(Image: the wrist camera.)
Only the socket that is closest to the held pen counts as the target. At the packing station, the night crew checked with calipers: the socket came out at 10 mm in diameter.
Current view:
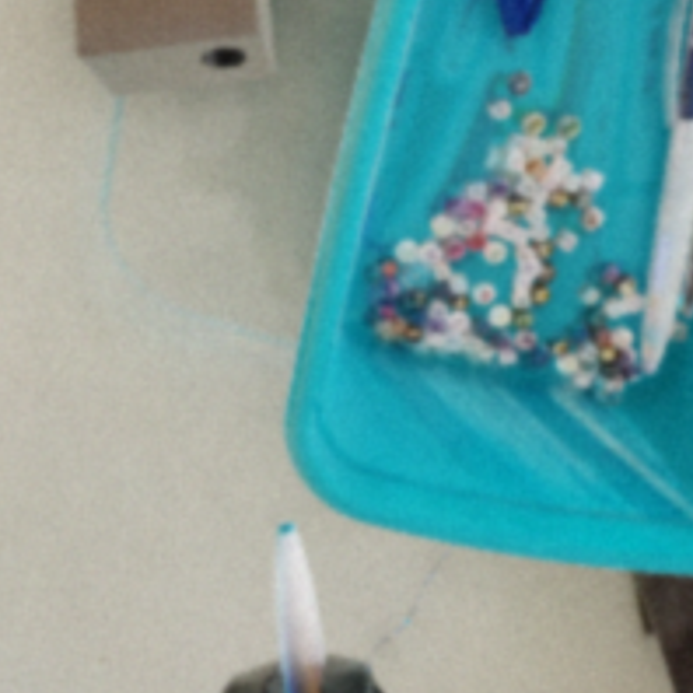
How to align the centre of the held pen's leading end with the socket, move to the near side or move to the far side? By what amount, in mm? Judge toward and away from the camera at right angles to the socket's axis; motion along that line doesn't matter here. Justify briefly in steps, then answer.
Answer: Leading end at (285, 523), socket at (224, 58)
Gap along the axis ≈ 99.7 mm
Pushed straight in, it lands at (250, 68)
Its miss has a component of 12.0 px to the far side
Scale that way ≈ 1.94 px/mm
Offset = 12.0 / 1.94 = 6.2 mm
Answer: 6.2 mm to the near side
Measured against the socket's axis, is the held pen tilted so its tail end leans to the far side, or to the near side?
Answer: far side
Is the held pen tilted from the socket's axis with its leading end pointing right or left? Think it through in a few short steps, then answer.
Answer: Leading end at (285, 523)
30 mm back along its center line: (302, 666)
If it were straight, that would be at (297, 682)
The difference has a component of 6.1 px right
At about 4.99 px/mm, that's 6.1 / 4.99 = 1.2 mm
Its tail end leans asin(1.2 / 30) = 2° that way, so its leading end points left
Answer: left
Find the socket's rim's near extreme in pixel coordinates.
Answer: (222, 47)
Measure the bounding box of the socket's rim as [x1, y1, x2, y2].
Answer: [201, 48, 246, 68]
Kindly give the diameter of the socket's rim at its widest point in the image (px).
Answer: 45
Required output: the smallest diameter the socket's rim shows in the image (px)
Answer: 20
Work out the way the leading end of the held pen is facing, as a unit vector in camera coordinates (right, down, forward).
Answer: [-0.11, -0.99, -0.03]
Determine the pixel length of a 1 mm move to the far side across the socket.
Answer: 2.0
